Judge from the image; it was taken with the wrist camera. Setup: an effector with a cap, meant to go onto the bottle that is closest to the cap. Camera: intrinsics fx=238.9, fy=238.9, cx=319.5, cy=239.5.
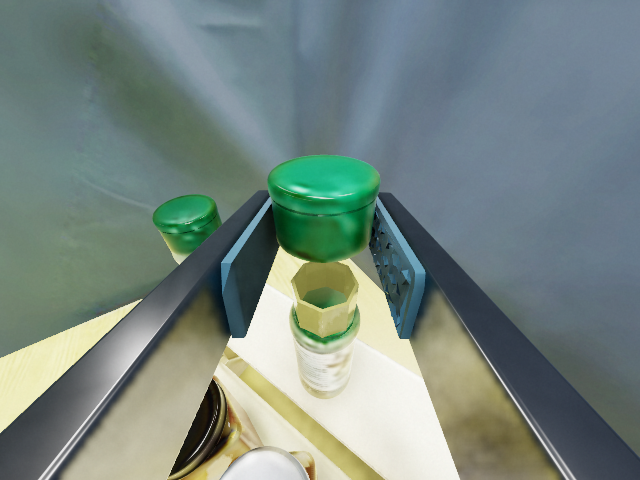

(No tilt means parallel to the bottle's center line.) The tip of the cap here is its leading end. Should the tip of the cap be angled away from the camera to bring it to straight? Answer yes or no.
yes
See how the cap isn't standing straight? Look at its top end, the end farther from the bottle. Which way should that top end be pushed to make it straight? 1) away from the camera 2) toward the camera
2
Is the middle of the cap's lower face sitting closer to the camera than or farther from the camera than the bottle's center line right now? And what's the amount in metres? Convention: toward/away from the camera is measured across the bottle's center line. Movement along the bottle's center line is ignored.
farther, 0.0038 m
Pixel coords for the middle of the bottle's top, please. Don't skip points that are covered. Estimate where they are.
(324, 282)
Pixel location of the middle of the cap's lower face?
(323, 232)
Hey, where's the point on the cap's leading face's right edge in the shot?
(370, 231)
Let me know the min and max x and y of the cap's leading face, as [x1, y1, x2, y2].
[276, 208, 370, 263]
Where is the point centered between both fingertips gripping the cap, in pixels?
(323, 215)
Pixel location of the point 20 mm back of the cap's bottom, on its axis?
(323, 180)
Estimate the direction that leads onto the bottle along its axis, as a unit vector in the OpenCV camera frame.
[0.02, 0.75, 0.66]
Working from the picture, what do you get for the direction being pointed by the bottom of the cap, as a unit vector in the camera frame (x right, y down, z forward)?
[0.01, 0.79, 0.61]
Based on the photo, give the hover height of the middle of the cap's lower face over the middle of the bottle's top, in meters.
0.0244 m
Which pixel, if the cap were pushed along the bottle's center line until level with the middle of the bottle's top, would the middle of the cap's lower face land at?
(323, 275)
